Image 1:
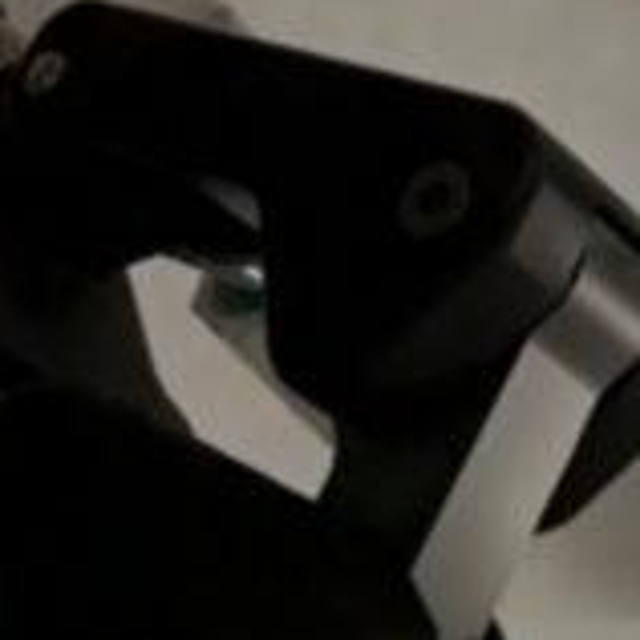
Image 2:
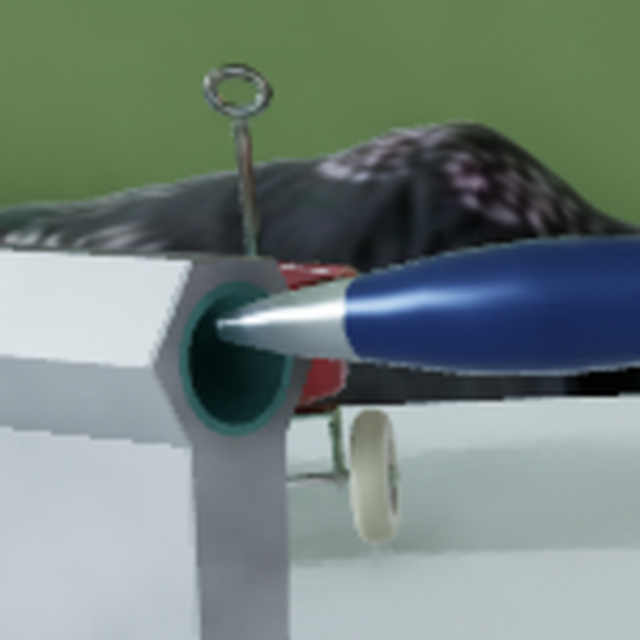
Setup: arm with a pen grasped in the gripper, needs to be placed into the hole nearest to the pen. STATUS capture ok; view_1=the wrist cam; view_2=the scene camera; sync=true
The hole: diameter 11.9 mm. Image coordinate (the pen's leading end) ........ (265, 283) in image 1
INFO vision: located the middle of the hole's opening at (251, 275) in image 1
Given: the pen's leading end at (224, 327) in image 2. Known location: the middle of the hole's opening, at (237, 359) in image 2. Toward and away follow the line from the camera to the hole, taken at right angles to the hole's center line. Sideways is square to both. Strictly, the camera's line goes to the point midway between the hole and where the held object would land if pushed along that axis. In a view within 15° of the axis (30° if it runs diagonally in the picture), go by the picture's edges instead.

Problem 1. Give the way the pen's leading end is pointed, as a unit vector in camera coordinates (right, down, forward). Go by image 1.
[0.64, 0.52, 0.57]
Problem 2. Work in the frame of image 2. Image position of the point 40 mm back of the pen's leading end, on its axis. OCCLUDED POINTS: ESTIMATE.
(623, 301)
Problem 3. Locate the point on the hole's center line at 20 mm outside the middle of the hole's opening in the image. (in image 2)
(410, 373)
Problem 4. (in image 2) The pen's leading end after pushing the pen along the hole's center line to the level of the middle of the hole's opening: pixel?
(220, 327)
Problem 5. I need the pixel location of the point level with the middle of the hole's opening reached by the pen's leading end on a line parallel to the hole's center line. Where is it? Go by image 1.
(266, 285)
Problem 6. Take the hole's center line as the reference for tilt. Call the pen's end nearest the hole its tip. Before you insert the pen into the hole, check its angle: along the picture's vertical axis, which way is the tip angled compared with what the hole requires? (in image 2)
Down
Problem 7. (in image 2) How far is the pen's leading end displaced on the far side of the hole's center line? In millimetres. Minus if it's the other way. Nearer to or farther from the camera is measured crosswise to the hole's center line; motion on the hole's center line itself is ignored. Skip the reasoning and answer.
-2.3
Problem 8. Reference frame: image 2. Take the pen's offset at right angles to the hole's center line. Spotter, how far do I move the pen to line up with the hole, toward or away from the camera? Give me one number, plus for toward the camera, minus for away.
-2.3 mm
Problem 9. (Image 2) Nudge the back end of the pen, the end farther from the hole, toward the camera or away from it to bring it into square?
Toward the camera
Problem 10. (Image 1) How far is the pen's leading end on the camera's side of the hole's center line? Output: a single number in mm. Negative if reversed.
3.5
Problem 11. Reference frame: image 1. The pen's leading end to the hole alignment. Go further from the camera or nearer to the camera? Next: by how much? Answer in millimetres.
further, 3.5 mm
